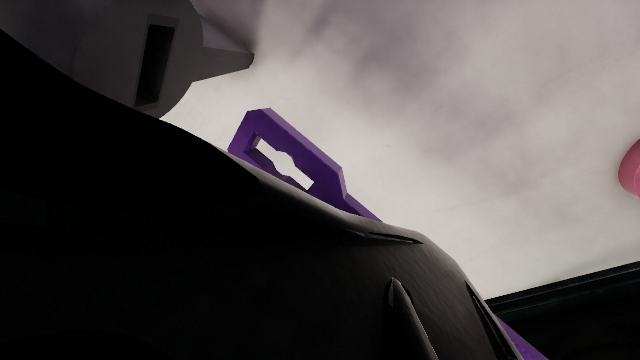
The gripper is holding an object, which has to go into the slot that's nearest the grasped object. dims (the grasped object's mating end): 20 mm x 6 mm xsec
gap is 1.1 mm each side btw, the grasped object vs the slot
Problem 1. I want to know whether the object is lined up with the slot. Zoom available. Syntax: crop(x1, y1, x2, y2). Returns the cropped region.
crop(100, 0, 410, 310)
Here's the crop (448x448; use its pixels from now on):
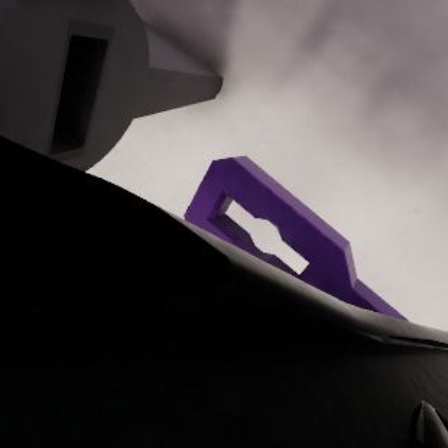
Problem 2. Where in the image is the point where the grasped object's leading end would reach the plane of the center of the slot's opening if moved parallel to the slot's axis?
(88, 109)
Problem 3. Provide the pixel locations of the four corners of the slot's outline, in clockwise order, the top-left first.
(71, 34), (108, 40), (83, 147), (49, 155)
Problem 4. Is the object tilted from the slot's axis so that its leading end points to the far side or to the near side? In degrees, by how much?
far side, 9°
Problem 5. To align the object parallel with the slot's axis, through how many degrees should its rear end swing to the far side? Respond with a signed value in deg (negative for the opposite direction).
+9
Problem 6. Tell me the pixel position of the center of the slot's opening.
(78, 99)
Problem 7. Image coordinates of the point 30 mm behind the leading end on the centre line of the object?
(317, 280)
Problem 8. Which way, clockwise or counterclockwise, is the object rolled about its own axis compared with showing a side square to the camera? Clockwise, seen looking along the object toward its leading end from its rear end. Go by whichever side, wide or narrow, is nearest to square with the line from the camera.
counterclockwise
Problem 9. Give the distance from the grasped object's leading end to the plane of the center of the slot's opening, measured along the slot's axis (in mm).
25.7 mm
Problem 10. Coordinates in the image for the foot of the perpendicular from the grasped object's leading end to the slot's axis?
(202, 182)
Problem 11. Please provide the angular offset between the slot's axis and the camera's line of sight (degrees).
57°
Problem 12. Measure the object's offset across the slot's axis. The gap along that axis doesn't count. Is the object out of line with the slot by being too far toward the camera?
No
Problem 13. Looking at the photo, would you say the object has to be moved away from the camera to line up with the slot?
No
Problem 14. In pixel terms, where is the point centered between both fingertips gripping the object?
(405, 365)
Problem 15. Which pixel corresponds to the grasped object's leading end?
(205, 187)
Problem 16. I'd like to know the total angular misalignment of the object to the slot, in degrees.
11°
